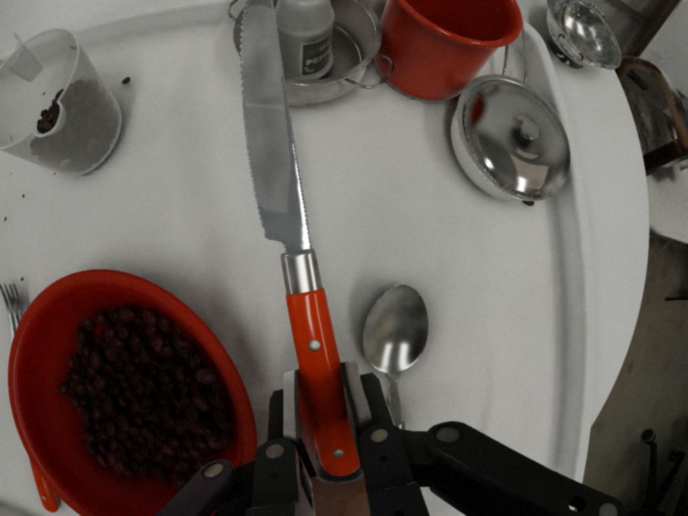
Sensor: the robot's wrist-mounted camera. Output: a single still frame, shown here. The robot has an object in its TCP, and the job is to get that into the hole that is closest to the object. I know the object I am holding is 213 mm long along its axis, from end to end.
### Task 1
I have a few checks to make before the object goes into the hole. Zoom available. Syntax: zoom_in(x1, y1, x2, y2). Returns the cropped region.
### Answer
zoom_in(240, 276, 480, 516)
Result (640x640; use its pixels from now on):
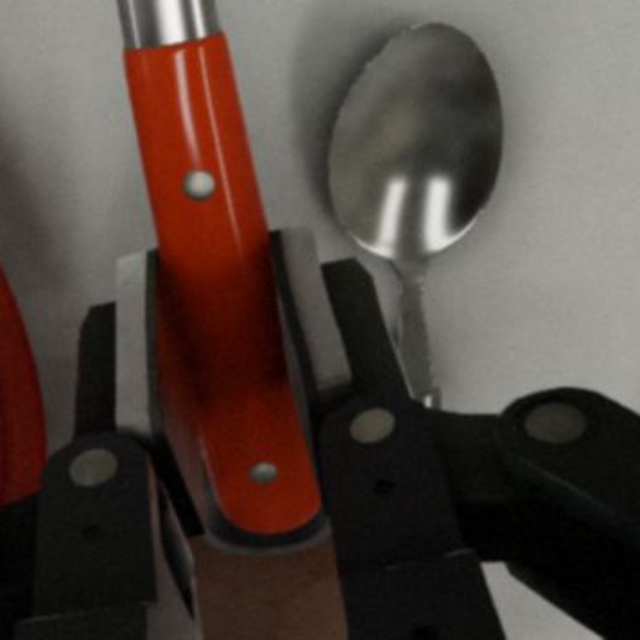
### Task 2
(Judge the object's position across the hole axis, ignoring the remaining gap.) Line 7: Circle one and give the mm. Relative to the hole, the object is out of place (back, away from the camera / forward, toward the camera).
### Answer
Forward, toward the camera, 10.3 mm
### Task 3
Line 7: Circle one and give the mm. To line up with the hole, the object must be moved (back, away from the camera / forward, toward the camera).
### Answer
Back, away from the camera, 10.3 mm
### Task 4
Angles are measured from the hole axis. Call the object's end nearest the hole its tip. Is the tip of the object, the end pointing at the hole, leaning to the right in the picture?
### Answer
Yes
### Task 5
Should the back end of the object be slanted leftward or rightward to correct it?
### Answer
It should be slanted rightward.
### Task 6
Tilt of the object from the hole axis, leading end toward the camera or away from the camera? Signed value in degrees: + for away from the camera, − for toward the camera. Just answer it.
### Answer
-12.9
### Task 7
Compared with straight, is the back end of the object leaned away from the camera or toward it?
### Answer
Away from the camera
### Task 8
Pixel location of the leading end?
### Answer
(278, 523)
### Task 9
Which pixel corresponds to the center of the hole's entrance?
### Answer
(265, 511)
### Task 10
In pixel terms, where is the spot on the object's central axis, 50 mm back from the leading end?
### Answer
(221, 276)
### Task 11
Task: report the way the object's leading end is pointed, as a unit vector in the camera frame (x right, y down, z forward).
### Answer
[0.17, 0.98, 0.14]
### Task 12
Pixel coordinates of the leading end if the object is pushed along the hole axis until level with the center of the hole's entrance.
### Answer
(277, 557)
